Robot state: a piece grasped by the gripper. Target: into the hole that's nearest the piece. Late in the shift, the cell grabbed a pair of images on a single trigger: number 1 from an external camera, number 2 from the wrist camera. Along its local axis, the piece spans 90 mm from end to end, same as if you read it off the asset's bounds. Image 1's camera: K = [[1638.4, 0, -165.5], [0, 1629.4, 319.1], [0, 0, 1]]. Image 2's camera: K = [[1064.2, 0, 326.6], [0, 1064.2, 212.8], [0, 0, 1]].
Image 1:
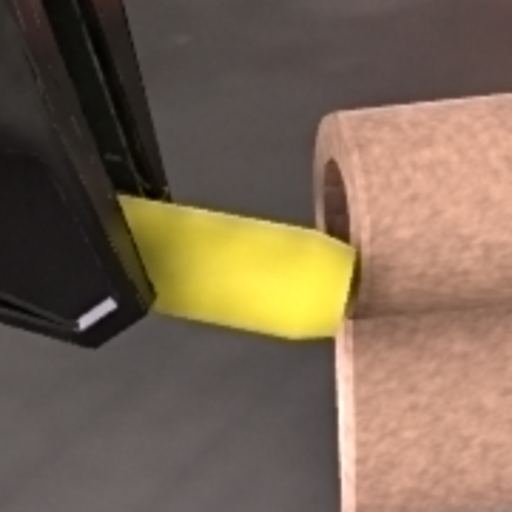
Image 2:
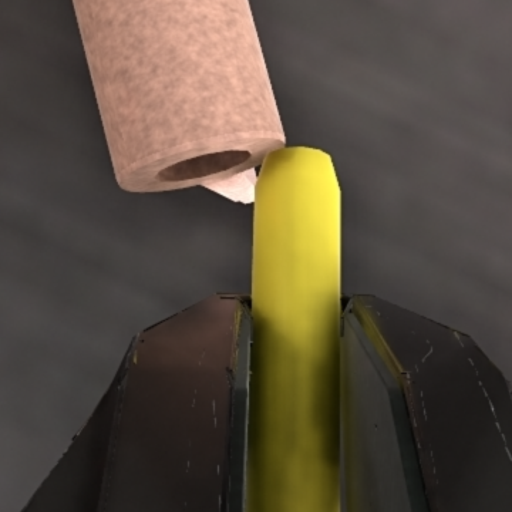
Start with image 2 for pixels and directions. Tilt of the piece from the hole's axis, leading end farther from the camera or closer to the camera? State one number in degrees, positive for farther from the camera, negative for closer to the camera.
12
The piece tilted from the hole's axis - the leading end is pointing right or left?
right
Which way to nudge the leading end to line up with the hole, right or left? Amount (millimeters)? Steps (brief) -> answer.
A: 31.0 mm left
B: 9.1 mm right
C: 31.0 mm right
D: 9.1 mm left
Leading end at (298, 160), hole at (203, 166)
Gap along the axis ≈ 1.3 mm
Pushed straight in, it lands at (294, 147)
Its miss has a component of 93.0 px right
Scale that way ≈ 10.27 px/mm
Offset = 93.0 / 10.27 = 9.1 mm
Final answer: D
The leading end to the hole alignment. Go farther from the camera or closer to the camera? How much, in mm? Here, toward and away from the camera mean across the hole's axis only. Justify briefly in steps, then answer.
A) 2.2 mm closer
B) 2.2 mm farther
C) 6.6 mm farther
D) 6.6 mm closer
Image 2: leading end at (298, 160), hole at (203, 166)
Image 1: leading end at (345, 292), hole at (336, 217)
Let g be the gap along the axis, d the offset away from image 2's camera, and s the offset to the right in image 2
s ≈ 9.1 mm
In image 2 it looks 1.7 mm out along the axis: 0.98 g + 0.21 d - 0.01 s = 1.7
In image 1 it looks 5.7 mm across the axis (down is positive): 0.91 d + 0.41 s = 5.7
Solving: g = 1.4 mm, d = 2.2 mm
Final answer: A
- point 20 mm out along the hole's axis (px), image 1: (82, 242)
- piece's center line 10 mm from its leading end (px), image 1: (211, 267)
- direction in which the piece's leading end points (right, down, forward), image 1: [0.95, 0.20, -0.24]
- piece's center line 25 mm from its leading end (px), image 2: (294, 414)
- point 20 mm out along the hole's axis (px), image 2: (255, 368)
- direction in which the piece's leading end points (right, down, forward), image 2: [0.00, -0.94, 0.34]
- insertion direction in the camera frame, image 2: [-0.26, -0.95, 0.14]
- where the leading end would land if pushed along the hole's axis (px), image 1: (364, 290)
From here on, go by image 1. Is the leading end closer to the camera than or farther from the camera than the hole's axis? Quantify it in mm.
closer, 7.2 mm
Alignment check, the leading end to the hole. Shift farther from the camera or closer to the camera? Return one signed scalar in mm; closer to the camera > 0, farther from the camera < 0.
-7.2
